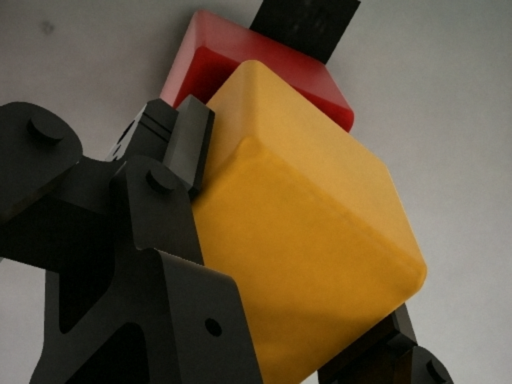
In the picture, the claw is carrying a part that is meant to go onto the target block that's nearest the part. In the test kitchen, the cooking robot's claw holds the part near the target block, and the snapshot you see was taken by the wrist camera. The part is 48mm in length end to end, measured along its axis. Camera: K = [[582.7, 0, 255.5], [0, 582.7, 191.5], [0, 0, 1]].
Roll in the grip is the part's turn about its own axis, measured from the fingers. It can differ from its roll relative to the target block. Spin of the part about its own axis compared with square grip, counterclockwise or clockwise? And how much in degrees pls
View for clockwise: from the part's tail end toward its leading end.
0°
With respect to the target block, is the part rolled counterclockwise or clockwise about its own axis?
clockwise
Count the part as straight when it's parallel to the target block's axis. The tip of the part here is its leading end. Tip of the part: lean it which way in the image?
Left
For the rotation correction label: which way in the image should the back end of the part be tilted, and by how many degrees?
Right, 5°
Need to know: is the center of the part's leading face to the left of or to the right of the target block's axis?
right
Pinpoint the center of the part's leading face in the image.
(261, 174)
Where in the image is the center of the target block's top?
(245, 158)
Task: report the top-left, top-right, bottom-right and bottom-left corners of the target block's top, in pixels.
(199, 49), (359, 118), (283, 247), (135, 198)
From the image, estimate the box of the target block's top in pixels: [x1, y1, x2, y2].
[135, 49, 359, 247]
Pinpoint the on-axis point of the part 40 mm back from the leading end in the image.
(263, 269)
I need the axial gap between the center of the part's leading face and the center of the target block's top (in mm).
9.3 mm
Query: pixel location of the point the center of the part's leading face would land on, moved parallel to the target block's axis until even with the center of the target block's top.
(258, 158)
